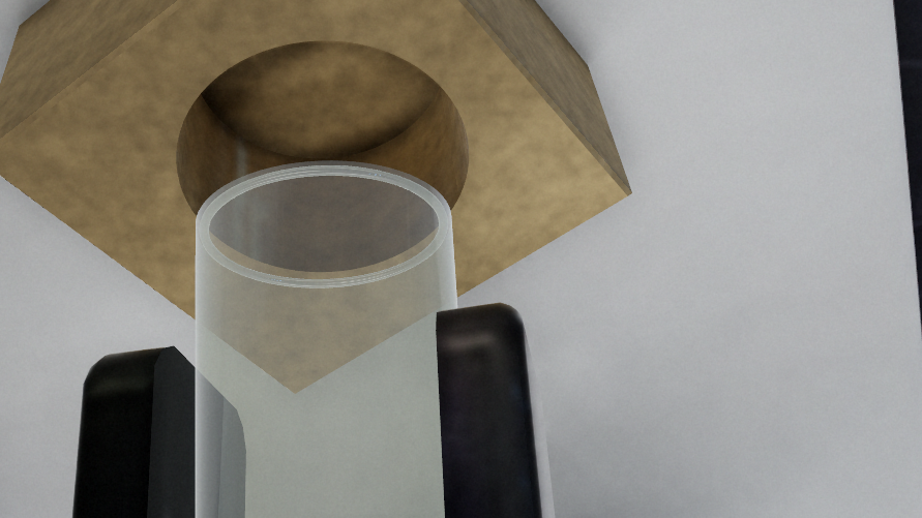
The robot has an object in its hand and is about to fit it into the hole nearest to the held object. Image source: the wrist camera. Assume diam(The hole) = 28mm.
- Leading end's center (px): (324, 227)
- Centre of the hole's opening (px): (324, 165)
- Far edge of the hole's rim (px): (328, 272)
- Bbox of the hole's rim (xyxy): [176, 40, 468, 272]
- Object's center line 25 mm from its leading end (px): (333, 488)
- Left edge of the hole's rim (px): (176, 170)
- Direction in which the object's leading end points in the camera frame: [-0.07, -0.88, 0.48]
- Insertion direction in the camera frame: [-0.08, -0.65, 0.76]
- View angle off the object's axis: 62°
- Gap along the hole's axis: 5 mm
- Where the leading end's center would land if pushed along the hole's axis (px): (323, 191)
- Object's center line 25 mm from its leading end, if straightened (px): (332, 436)
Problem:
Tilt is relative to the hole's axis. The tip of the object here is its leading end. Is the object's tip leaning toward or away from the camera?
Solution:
It's leaning toward the camera.
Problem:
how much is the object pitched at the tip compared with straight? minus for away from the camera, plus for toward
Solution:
+21°
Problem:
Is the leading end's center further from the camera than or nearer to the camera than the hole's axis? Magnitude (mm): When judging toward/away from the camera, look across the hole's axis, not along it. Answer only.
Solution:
Further, 3 mm
